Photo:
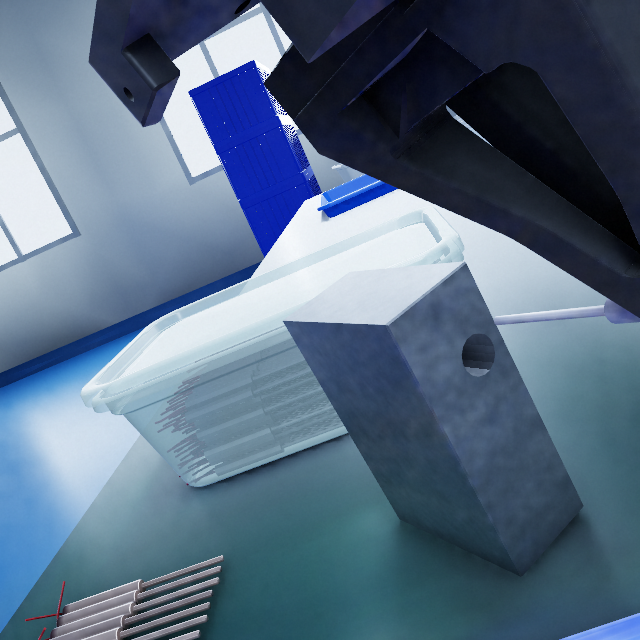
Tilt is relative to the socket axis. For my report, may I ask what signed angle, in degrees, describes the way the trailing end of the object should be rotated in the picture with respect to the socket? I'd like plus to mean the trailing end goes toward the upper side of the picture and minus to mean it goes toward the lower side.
-4°
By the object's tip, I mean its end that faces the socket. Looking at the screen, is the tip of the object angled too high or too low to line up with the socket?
Too low
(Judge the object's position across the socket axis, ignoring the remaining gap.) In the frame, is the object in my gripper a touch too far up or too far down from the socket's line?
up
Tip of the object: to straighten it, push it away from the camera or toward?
Toward
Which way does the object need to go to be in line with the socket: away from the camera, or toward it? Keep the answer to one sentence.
It needs to go away from the camera.
